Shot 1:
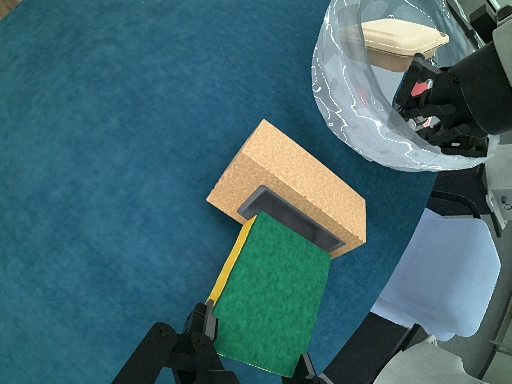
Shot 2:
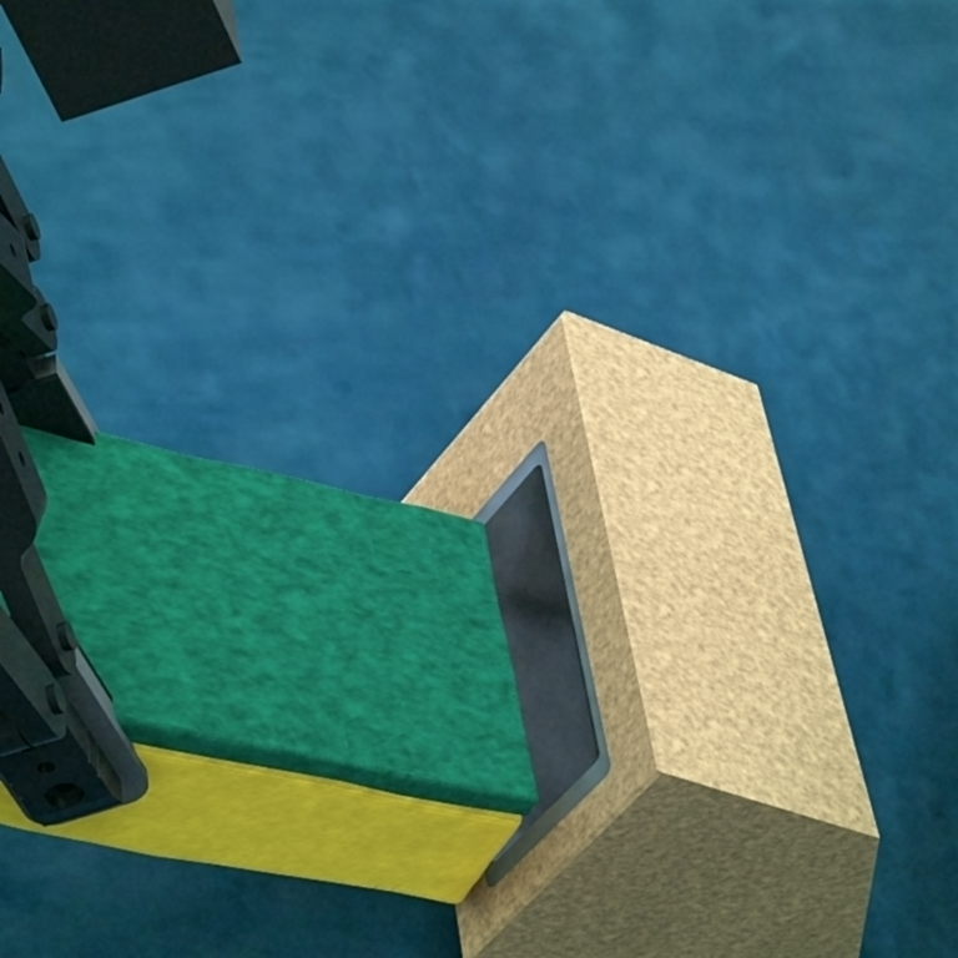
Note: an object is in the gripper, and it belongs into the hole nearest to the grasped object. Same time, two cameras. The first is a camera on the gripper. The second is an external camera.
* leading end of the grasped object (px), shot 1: x=287, y=239
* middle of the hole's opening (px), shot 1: x=290, y=228
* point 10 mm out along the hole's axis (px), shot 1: x=288, y=238
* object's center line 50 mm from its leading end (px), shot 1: x=266, y=296
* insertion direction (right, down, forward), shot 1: [0.30, -0.65, 0.70]
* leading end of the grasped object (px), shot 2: x=477, y=710
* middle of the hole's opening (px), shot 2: x=514, y=660
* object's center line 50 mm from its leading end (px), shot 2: x=232, y=660
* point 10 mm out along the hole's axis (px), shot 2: x=470, y=646
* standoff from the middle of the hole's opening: 2.7 mm
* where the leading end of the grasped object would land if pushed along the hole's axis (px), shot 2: x=488, y=714
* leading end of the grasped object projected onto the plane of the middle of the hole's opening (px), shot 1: x=288, y=237
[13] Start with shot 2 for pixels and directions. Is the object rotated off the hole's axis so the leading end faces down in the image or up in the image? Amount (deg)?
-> up, 5°
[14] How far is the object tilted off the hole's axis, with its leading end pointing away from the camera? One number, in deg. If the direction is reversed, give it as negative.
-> -4
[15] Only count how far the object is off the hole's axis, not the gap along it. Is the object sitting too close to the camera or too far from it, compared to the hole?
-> Too far
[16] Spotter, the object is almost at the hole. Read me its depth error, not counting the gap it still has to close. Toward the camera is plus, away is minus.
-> -3.4 mm
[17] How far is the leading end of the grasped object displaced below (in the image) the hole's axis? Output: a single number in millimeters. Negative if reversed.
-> 11.1
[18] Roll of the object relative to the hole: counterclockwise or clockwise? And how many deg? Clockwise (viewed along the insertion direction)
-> counterclockwise, 1°
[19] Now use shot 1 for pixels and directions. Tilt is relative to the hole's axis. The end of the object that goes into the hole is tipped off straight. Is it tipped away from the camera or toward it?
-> toward
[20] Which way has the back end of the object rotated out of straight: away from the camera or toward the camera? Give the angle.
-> Away from the camera, 6°
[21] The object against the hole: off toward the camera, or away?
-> away
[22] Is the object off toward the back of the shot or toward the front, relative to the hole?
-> Toward the back
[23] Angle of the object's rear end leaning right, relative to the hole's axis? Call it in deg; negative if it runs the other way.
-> -3
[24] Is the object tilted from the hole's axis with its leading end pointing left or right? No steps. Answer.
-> right
